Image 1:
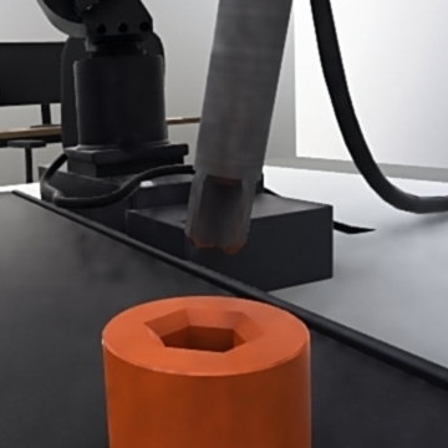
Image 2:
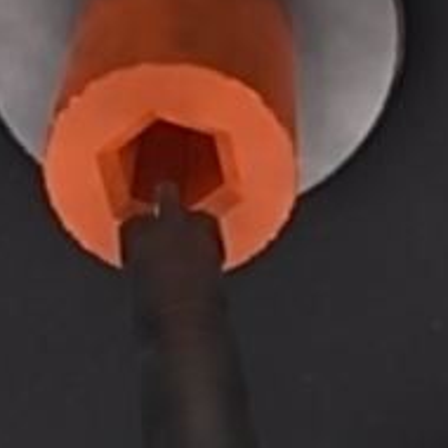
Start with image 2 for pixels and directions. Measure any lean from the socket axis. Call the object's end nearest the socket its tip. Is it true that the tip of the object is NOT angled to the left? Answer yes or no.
no
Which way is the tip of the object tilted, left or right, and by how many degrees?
Left, 6 degrees
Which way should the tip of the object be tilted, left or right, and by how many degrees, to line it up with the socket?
Right, 6 degrees
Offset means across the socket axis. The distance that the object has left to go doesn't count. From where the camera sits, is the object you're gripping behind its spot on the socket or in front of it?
In front
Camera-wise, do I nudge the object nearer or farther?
farther
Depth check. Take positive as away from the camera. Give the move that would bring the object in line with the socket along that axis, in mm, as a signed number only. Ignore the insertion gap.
+2.2
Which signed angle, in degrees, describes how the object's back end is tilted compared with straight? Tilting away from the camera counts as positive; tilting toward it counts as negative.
-9°
